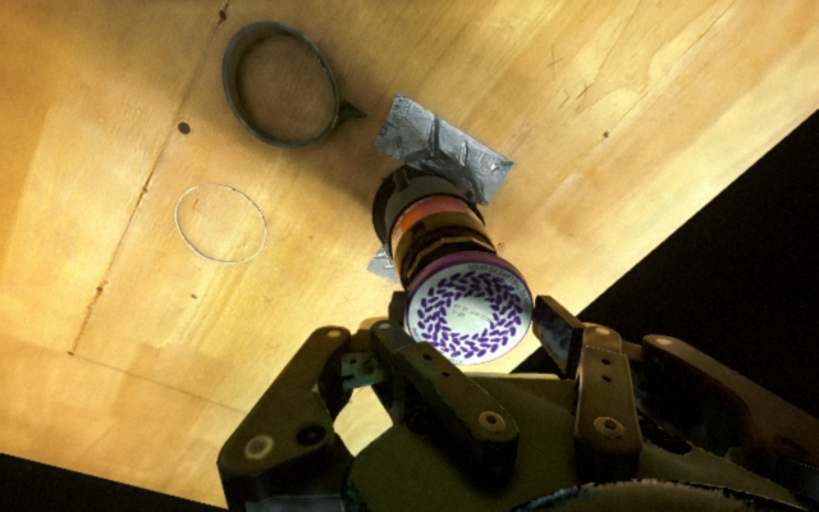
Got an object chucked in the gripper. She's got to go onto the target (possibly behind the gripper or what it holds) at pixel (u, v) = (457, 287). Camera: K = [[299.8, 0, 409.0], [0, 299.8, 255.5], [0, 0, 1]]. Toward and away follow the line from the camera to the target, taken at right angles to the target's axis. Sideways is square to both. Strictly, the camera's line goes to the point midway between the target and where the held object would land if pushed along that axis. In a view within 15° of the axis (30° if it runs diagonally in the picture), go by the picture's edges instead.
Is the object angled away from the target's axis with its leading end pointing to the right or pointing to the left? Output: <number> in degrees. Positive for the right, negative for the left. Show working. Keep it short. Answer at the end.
Leading end at (466,307)
10 mm back along its center line: (469,318)
If it were straight, that would be at (471,319)
The difference has a component of 1.6 px to the left
At about 1.98 px/mm, that's 1.6 / 1.98 = 0.8 mm
Its rear end leans asin(0.8 / 10) = 5° that way, so its leading end points to the right
So: 5

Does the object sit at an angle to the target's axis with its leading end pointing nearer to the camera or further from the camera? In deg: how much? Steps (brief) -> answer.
If it were straight, the object would be seen about 39° from end-on
It's seen about 35° from end-on
Its rear end leans 39 - 35 = 4° nearer to the camera, so its leading end points further from the camera
So: 4° further

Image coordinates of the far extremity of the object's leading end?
(485,351)

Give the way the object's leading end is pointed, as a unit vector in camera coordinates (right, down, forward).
[0.01, -0.41, 0.91]

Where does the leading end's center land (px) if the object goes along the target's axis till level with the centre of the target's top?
(458,287)

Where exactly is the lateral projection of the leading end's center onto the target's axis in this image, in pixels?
(466,306)
